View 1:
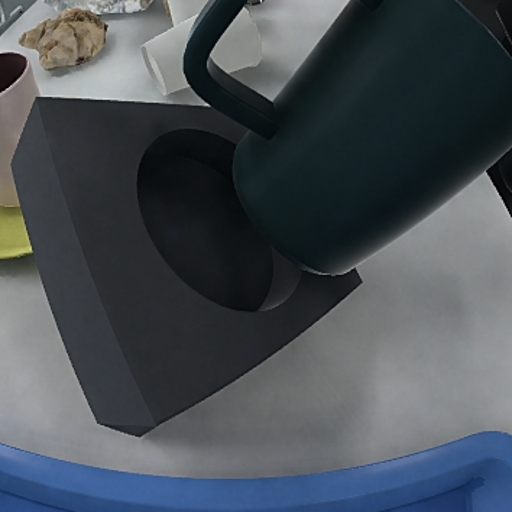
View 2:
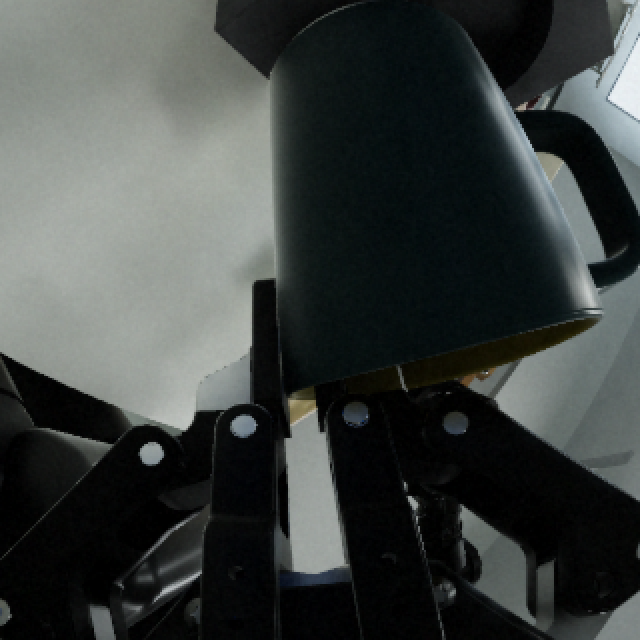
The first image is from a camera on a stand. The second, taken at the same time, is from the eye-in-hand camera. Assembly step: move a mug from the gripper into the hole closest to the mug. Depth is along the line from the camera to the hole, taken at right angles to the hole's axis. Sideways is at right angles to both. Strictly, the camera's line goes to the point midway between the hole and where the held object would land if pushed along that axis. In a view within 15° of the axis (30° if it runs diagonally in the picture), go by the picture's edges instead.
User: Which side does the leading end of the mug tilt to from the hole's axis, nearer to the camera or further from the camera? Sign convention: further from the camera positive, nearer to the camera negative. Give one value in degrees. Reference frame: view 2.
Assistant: -5
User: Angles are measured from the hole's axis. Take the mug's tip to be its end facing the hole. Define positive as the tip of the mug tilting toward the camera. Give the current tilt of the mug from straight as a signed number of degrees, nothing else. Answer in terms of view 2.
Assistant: 5
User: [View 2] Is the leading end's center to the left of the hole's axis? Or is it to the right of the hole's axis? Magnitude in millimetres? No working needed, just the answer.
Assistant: 35.0 mm left
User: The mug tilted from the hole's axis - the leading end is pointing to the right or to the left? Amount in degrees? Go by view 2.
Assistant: 2° right
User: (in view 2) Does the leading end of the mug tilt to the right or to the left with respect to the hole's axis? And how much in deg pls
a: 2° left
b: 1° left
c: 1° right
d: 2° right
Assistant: d
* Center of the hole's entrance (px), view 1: [231, 211]
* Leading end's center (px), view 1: [294, 206]
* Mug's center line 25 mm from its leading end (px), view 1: [333, 170]
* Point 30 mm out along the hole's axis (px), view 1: [284, 167]
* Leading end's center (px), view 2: [371, 78]
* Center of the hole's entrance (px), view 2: [457, 35]
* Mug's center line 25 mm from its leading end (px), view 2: [388, 132]
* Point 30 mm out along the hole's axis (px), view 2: [489, 89]
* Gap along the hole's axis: 4.5 mm
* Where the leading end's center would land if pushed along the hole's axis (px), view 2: [369, 70]
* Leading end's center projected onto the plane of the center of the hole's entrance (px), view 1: [287, 211]
